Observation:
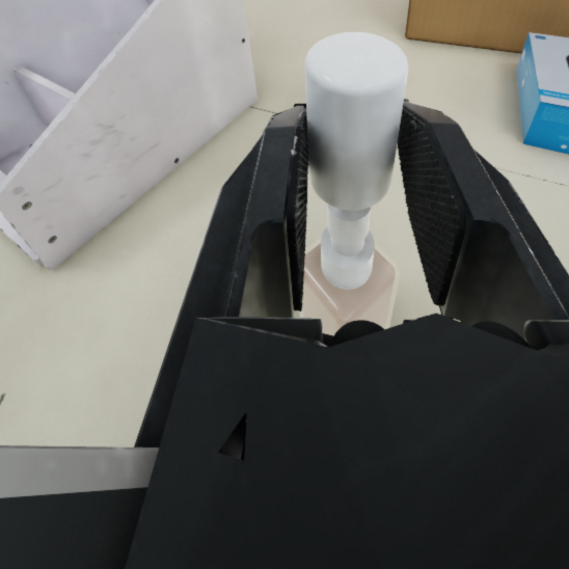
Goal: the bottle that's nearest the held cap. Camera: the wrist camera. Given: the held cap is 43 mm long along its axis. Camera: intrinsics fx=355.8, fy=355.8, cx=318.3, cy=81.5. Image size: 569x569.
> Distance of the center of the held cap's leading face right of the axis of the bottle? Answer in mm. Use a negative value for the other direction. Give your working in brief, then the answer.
Leading end at (350, 174), bottle at (349, 200)
Gap along the axis ≈ 15.8 mm
Pushed straight on, it lands at (348, 208)
Its miss has a component of 0.2 px left
Scale that way ≈ 3.11 px/mm
Offset = 0.2 / 3.11 = 0.1 mm
=> -0.1

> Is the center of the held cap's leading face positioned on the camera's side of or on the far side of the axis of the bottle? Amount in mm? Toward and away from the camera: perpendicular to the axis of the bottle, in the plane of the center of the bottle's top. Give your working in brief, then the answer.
Leading end at (350, 174), bottle at (349, 200)
Gap along the axis ≈ 15.8 mm
Pushed straight on, it lands at (348, 208)
Its miss has a component of 8.0 px towards the camera
Scale that way ≈ 2.6 px/mm
Offset = 8.0 / 2.6 = 3.1 mm
=> 3.1 mm to the camera's side

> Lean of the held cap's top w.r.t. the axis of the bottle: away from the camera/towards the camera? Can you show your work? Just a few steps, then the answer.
If it were straight, the held cap would be seen about 42° from end-on
It's seen about 37° from end-on
Its top leans 42 - 37 = 5° towards the camera, so its leading end points away from the camera
=> Towards

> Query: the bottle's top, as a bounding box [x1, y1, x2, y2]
[327, 182, 371, 219]

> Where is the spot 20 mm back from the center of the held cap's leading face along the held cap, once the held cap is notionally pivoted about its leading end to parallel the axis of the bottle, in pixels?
(352, 122)
